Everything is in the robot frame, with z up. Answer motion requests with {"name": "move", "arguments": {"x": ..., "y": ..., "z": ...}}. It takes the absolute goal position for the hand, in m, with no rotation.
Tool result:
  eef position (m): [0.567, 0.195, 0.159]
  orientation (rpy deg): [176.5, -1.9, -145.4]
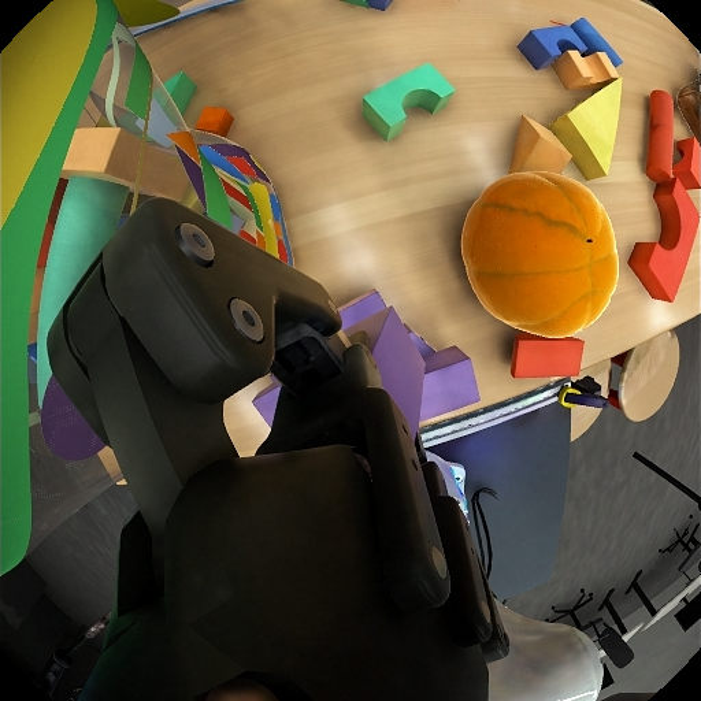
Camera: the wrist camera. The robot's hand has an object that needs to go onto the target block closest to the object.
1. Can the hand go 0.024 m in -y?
{"name": "move", "arguments": {"x": 0.567, "y": 0.171, "z": 0.159}}
